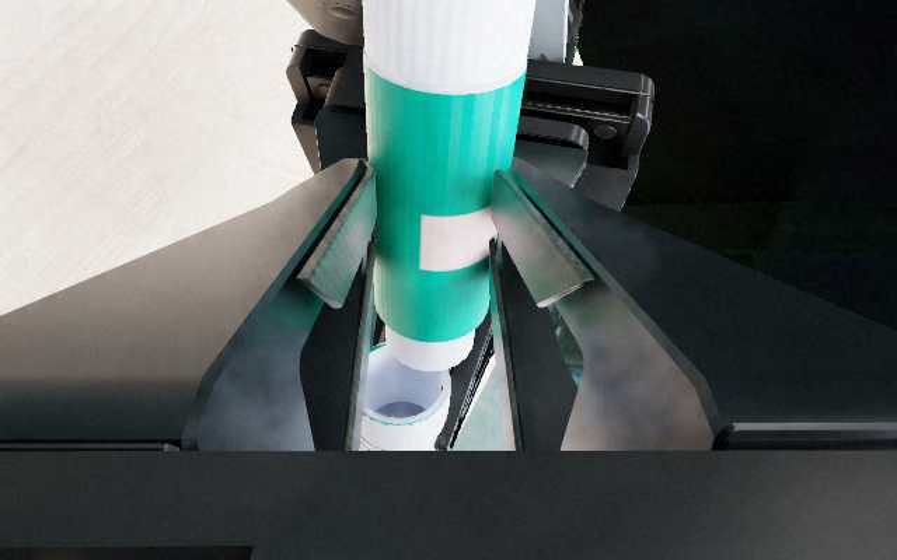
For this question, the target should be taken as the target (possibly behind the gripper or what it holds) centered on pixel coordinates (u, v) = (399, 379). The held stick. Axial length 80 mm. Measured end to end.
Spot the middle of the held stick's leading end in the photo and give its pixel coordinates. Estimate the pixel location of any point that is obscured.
[429, 335]

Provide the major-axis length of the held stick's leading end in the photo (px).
87 px

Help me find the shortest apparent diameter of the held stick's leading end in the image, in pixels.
68 px

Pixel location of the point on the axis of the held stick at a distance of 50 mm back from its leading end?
[440, 145]

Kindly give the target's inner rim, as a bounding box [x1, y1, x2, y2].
[355, 343, 444, 418]

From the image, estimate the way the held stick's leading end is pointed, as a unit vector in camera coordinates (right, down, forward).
[-0.06, 0.70, 0.72]

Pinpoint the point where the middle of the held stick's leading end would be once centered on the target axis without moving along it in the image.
[399, 341]

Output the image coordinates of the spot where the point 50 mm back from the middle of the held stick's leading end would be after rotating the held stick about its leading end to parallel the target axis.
[439, 148]

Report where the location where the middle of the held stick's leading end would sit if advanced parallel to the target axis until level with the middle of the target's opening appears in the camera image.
[428, 372]

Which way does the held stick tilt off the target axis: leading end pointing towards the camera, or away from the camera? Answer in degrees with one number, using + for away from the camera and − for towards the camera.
-1

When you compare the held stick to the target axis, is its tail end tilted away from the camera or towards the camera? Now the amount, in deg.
Away, 1°

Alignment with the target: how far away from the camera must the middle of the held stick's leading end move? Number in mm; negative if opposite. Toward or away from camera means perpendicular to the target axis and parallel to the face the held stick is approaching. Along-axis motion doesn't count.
-2.0

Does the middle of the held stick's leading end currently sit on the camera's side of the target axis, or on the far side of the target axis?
Far side

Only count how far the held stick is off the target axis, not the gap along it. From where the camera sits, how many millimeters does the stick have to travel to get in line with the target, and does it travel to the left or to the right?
6.8 mm, to the left
